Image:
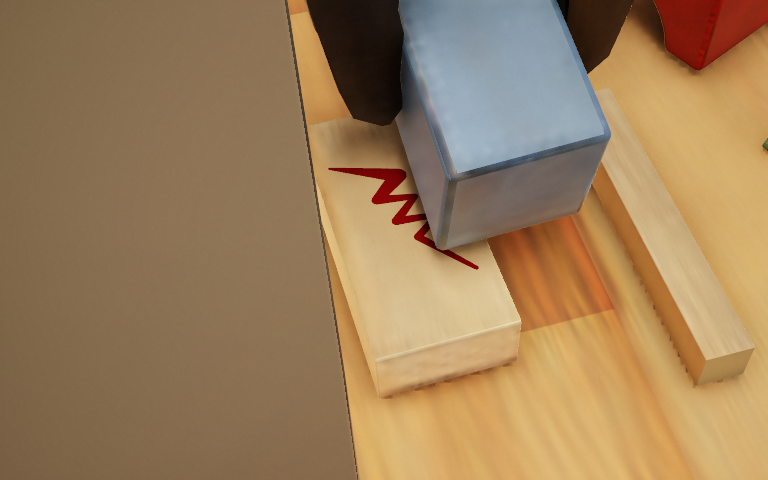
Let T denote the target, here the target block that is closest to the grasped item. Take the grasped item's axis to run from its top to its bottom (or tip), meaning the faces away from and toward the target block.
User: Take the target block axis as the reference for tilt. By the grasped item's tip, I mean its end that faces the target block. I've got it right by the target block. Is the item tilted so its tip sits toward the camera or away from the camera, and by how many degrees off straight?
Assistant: Tip away from the camera, 14°

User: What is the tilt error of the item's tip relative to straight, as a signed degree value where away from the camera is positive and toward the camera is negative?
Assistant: +14°

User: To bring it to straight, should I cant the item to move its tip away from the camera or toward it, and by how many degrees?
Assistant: Tip toward the camera, 14°

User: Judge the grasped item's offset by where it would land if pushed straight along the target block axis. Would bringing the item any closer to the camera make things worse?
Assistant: No

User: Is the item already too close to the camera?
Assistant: No

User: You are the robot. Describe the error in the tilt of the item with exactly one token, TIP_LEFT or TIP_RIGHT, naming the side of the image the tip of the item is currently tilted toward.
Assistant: TIP_LEFT

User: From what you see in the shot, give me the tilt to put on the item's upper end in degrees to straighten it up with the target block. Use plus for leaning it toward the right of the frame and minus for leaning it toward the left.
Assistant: -5°

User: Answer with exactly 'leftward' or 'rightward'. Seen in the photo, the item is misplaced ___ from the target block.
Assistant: rightward

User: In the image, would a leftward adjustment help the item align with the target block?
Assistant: Yes

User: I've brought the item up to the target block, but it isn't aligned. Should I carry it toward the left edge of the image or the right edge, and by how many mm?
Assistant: The left edge, 12.2 mm
